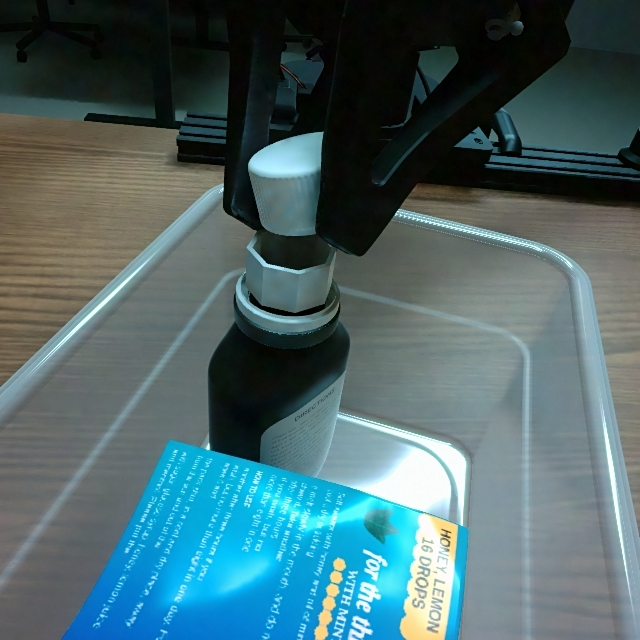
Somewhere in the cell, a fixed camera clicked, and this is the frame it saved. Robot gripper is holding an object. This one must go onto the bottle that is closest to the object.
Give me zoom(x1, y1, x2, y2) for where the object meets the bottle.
zoom(150, 110, 370, 330)
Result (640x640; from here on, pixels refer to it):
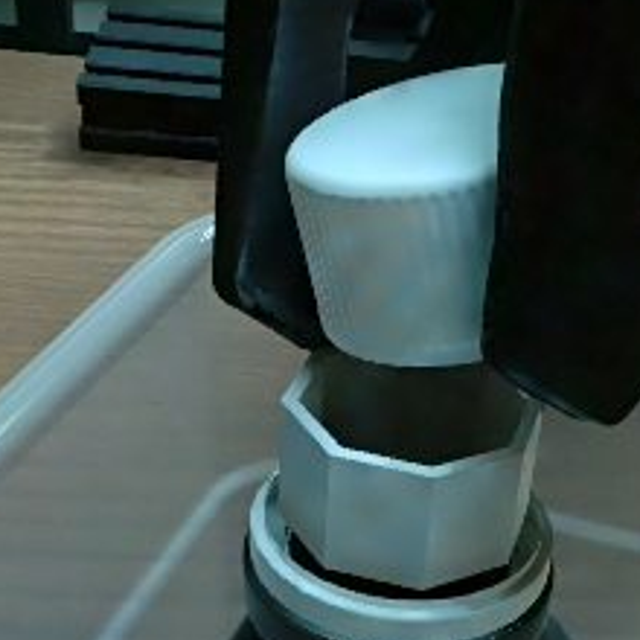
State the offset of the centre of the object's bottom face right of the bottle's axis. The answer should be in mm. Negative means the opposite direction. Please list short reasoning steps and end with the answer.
Bottom at (481, 288), bottle at (415, 400)
Gap along the axis ≈ 9.3 mm
Pushed straight on, it lands at (470, 376)
Its miss has a component of 52.7 px right
Scale that way ≈ 10.71 px/mm
Offset = 52.7 / 10.71 = 4.9 mm
Answer: 4.9
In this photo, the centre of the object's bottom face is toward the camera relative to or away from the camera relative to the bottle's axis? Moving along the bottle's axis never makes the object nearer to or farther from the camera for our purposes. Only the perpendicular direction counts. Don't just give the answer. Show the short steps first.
Bottom at (481, 288), bottle at (415, 400)
Gap along the axis ≈ 9.3 mm
Pushed straight on, it lands at (470, 376)
Its miss has a component of 29.2 px away from the camera
Scale that way ≈ 5.66 px/mm
Offset = 29.2 / 5.66 = 5.2 mm
Answer: Away
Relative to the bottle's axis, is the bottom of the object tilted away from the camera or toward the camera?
Toward
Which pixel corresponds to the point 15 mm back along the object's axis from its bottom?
(448, 128)
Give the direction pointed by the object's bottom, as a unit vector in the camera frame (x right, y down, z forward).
[0.18, 0.80, 0.57]
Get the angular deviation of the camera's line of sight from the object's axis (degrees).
66°
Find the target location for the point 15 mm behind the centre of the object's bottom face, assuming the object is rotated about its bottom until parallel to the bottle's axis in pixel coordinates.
(499, 130)
